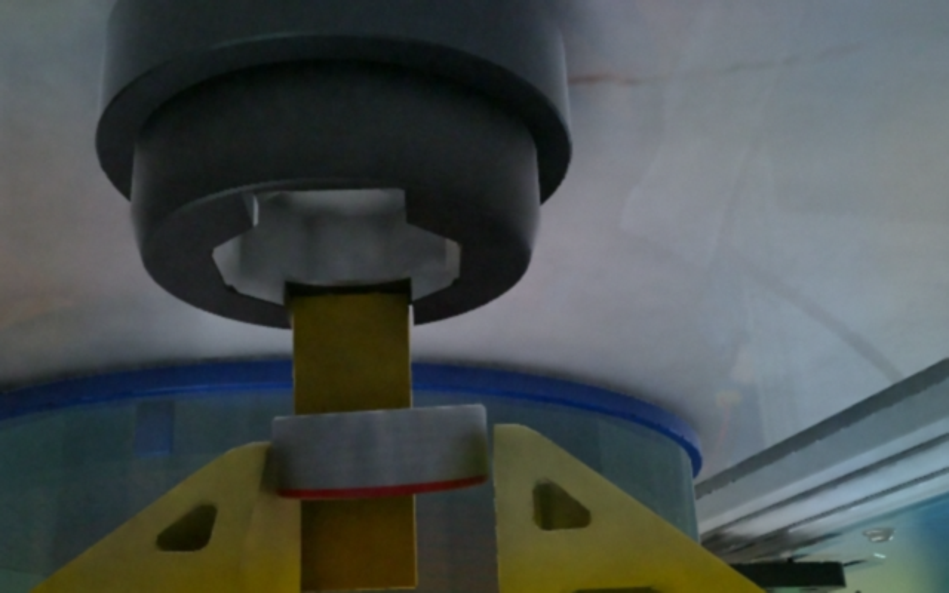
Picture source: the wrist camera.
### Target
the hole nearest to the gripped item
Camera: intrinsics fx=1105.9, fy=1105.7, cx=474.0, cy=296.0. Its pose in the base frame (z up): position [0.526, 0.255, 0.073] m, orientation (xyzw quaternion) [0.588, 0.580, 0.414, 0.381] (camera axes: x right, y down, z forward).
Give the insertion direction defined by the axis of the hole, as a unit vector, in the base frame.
[0.00, 0.00, -1.00]
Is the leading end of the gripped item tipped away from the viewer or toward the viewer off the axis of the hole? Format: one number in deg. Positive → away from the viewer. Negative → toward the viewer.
-15.9
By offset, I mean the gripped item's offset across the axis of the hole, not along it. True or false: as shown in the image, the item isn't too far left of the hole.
True
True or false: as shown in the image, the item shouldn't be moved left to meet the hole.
False
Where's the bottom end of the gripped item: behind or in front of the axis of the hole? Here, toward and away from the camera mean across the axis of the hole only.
Behind
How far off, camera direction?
2.6 mm too far from the camera.
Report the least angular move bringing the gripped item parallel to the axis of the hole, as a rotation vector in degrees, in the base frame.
[1, -16, 0]
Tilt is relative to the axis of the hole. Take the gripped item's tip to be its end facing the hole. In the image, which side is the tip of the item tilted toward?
Left
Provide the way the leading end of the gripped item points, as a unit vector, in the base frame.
[-0.28, -0.02, -0.96]
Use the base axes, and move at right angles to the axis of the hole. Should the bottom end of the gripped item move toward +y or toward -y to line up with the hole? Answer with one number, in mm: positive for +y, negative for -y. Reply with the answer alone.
-4.0
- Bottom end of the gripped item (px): (379, 410)
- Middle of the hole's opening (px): (337, 261)
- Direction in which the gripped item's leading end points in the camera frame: [-0.06, -0.99, 0.09]
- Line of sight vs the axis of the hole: 66.6°
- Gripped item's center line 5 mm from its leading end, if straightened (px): (379, 458)
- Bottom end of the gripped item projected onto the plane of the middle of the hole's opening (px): (377, 271)
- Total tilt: 16.1°
